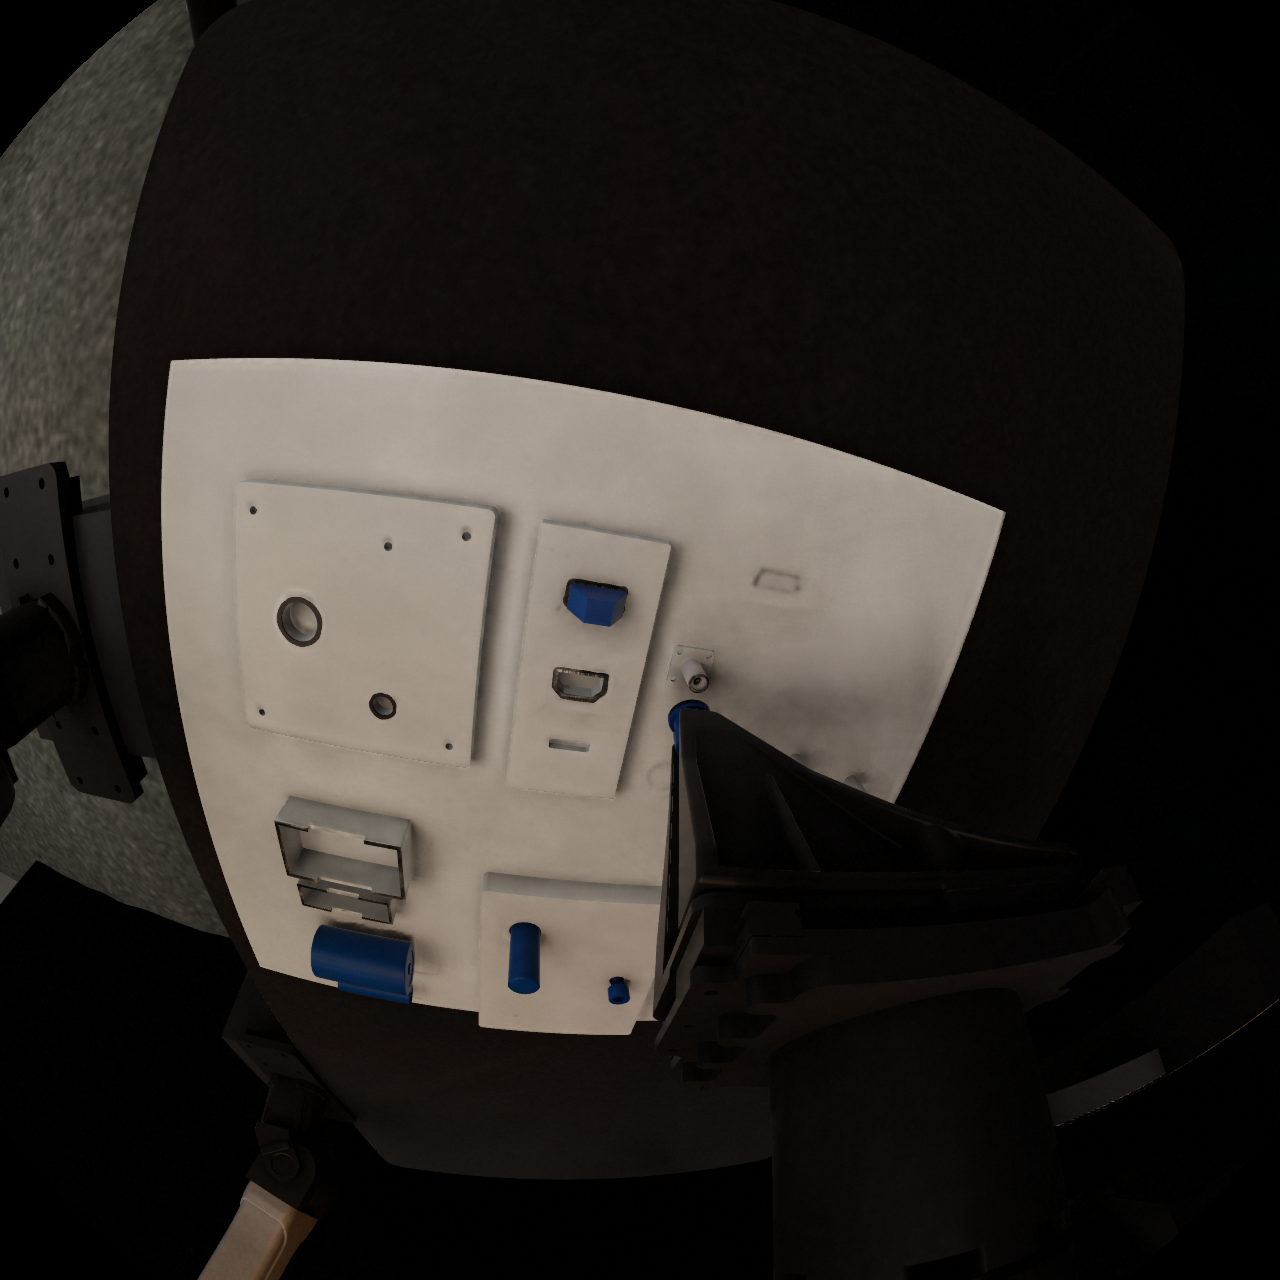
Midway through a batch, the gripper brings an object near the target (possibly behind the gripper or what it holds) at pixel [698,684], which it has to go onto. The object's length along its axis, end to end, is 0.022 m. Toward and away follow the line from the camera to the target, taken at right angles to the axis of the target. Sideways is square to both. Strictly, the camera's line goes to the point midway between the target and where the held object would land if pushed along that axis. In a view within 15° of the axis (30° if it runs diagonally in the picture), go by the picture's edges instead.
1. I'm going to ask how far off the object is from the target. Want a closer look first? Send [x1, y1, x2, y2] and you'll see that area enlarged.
[610, 610, 760, 760]
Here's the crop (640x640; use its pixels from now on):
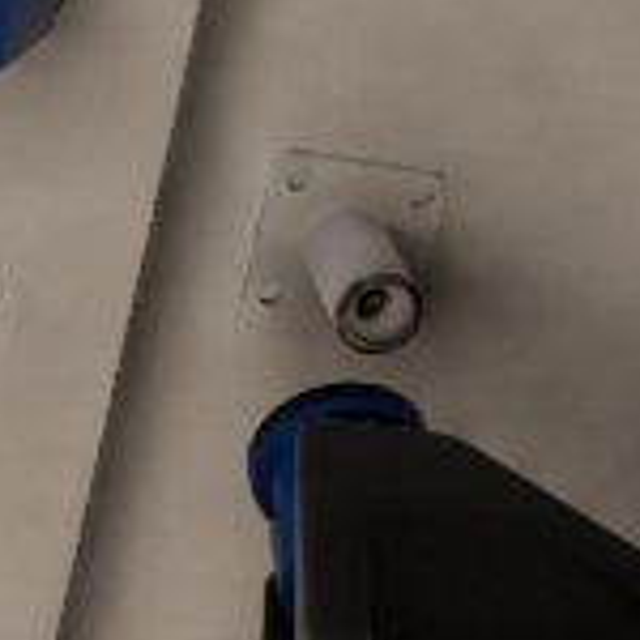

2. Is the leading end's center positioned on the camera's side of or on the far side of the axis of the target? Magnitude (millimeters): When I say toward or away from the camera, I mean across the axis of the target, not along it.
Camera's side, 10.0 mm

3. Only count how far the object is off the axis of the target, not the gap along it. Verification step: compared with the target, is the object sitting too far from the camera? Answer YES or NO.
NO

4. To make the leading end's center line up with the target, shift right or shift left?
Right

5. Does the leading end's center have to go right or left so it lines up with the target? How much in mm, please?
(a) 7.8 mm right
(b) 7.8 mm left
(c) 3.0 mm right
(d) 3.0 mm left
a

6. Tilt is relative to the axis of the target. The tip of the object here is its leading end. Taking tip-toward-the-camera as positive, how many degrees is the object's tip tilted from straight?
9 degrees

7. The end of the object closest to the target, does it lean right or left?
It leans right.

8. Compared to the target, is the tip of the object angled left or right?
Right.

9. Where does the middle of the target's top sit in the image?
[379, 316]

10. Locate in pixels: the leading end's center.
[337, 449]

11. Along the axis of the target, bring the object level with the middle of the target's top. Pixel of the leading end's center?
[261, 262]
